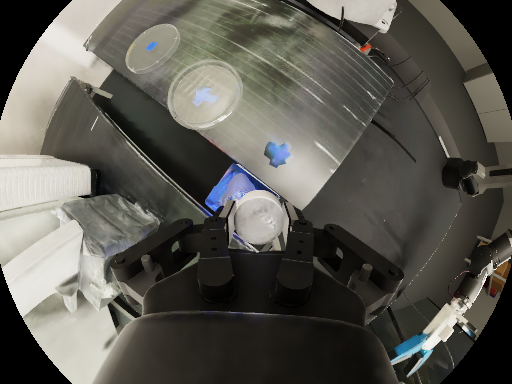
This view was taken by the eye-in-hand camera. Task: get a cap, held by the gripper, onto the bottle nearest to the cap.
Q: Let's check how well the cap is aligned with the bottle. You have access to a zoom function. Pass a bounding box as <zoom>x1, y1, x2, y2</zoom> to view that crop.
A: <zoom>200, 130, 340, 270</zoom>
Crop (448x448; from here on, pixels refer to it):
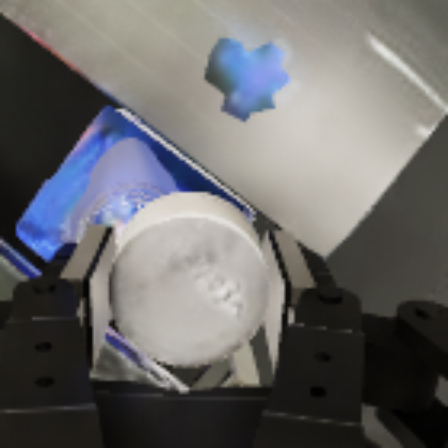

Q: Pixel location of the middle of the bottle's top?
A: [126, 253]

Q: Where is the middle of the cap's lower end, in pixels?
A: [189, 264]

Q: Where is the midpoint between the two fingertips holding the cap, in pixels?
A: [189, 270]

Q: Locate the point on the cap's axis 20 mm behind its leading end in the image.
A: [189, 290]

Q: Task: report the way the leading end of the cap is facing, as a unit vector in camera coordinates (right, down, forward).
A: [0.02, -0.20, 0.98]

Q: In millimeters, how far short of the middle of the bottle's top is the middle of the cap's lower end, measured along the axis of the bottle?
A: Can't tell exactly from nearly end-on: probably 21 to 40 mm. A side view would settle it.

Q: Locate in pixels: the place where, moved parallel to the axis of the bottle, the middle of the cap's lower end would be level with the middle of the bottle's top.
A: [189, 247]

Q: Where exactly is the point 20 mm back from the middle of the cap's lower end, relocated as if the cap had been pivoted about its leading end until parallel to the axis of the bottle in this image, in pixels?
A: [188, 283]

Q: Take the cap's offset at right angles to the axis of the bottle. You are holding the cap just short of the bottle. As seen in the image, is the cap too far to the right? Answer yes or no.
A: Yes

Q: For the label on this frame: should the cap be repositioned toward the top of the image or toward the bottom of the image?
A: Bottom

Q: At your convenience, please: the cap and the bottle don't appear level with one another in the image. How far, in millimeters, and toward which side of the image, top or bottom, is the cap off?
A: Toward the top, 2.1 mm
